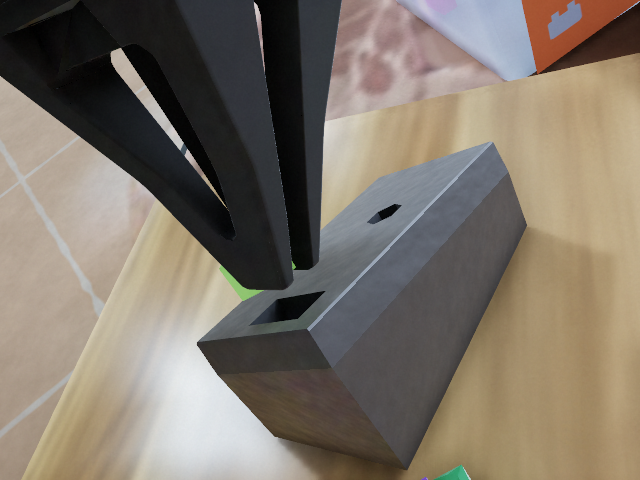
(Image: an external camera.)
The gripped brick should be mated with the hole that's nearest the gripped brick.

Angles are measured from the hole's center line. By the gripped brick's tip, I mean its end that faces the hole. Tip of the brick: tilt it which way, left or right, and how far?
4° to the left
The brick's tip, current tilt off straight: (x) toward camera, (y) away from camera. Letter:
x
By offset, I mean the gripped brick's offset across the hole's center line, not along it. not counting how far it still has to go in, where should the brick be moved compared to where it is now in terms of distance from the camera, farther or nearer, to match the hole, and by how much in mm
nearer, 2 mm
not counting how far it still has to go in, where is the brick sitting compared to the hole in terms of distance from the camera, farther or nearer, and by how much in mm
farther, 2 mm
